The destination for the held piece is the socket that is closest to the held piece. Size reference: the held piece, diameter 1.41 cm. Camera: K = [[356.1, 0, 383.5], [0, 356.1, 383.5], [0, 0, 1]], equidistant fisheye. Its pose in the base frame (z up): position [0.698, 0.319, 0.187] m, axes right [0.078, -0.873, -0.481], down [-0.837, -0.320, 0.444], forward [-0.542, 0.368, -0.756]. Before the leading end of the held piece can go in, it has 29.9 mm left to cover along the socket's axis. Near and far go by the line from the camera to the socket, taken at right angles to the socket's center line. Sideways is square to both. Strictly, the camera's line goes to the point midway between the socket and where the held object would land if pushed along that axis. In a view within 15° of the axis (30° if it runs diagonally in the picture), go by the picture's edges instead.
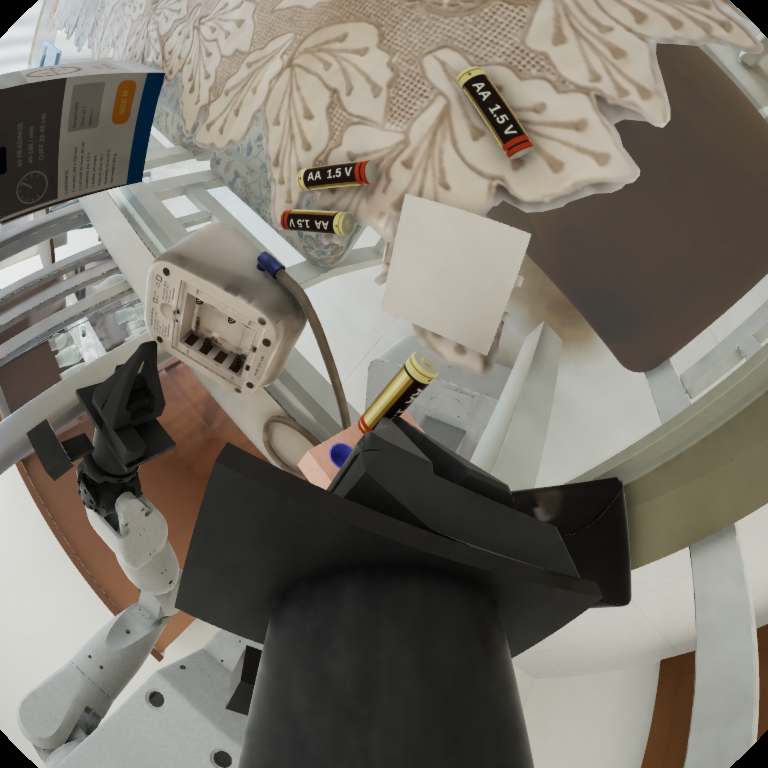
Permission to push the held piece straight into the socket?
Not yet. Tilt the held piece's back end 7° nearer to the camera, pivoting on its leading end. Move the held piece 0.002 m nearer to the camera. Then guide it straight in.
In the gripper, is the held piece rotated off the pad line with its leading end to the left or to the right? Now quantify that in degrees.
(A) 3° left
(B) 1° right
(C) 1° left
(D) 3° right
A
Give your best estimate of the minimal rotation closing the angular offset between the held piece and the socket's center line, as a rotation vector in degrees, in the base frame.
[-3, -6, -1]
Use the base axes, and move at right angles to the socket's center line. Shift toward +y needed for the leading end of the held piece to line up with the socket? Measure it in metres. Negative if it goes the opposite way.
0.000
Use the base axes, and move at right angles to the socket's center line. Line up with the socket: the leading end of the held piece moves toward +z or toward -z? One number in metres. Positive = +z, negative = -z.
0.002
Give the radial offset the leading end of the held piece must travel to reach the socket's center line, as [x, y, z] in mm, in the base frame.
[0.0, 0.0, 1.7]
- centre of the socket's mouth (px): (343, 456)
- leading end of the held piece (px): (369, 428)
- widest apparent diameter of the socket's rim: 27 px
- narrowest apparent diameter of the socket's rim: 22 px
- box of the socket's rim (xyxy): [330, 444, 355, 468]
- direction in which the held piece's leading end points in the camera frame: [-0.53, 0.65, 0.55]
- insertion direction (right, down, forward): [-0.49, 0.58, 0.65]
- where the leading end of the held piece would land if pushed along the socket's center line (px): (344, 454)
